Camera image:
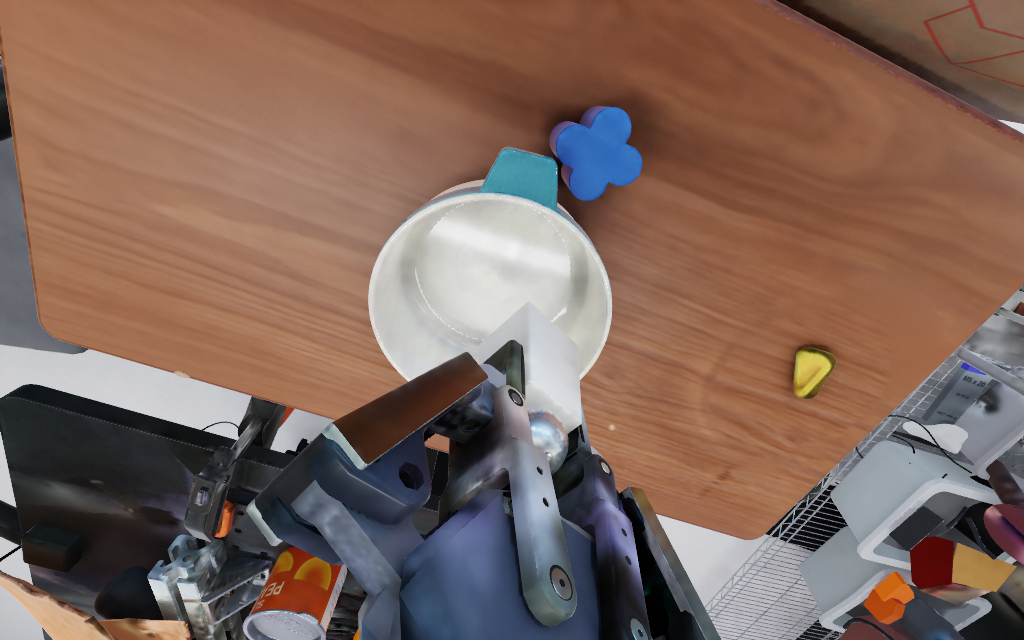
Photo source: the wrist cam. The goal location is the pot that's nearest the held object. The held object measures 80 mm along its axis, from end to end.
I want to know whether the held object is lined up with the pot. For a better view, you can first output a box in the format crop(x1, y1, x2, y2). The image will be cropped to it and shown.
crop(150, 20, 720, 590)
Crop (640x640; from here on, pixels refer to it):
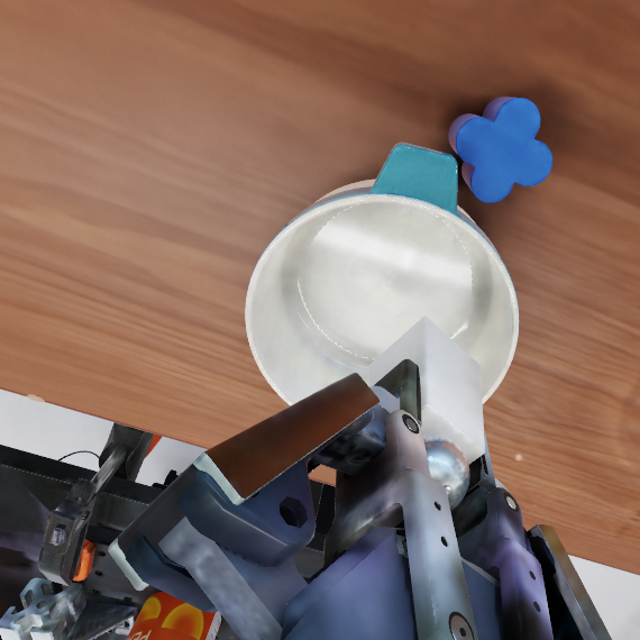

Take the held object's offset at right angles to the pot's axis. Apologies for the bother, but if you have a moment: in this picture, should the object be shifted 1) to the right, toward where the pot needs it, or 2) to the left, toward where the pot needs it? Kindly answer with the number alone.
2

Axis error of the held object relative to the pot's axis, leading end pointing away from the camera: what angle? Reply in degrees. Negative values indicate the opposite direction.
0

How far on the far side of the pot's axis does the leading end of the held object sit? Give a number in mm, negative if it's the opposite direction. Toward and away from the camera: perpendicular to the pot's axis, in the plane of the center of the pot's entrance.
8.1
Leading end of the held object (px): (424, 365)
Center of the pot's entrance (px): (382, 334)
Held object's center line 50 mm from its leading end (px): (427, 438)
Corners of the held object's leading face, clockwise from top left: (367, 365), (425, 313), (481, 365), (423, 411)
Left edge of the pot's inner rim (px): (251, 329)
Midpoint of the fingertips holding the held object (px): (426, 404)
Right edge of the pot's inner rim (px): (513, 339)
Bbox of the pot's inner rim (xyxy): [251, 202, 513, 436]
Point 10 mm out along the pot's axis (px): (381, 345)
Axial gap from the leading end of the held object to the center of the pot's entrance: 12.1 mm
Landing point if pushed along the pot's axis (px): (423, 351)
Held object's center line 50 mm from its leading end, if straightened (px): (427, 439)
